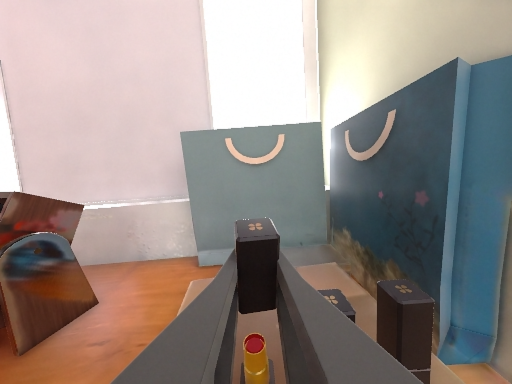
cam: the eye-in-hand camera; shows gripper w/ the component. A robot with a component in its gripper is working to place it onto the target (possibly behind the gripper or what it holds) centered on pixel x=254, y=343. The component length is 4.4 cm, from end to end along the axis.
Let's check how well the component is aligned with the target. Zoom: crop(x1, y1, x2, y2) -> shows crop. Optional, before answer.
crop(150, 214, 320, 384)
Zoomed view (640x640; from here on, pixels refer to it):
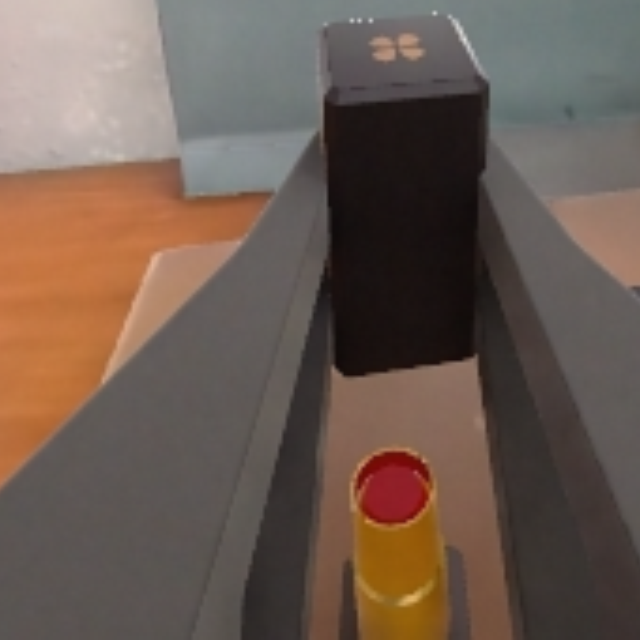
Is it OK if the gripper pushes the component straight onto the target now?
Not yet. Tilt the component's upper end 3° left and 11° away from the camera, pivoting on its leading end. Move the component 3 mm left and 2 mm towards the camera. Then slide it straight on.
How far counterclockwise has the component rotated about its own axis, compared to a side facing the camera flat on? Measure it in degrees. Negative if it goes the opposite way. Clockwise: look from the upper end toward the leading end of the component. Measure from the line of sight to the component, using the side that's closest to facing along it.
8
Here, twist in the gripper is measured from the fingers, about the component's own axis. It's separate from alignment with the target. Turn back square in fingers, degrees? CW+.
+8°
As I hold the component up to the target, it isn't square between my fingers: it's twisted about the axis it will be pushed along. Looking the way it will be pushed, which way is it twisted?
Counterclockwise
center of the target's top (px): (392, 485)
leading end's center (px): (398, 305)
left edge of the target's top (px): (350, 491)
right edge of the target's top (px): (435, 479)
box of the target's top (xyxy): [350, 447, 435, 529]
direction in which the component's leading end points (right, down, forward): [0.01, 0.95, 0.30]
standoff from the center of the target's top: 29 mm
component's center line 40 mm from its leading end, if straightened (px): (377, 52)
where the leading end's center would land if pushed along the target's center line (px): (412, 473)
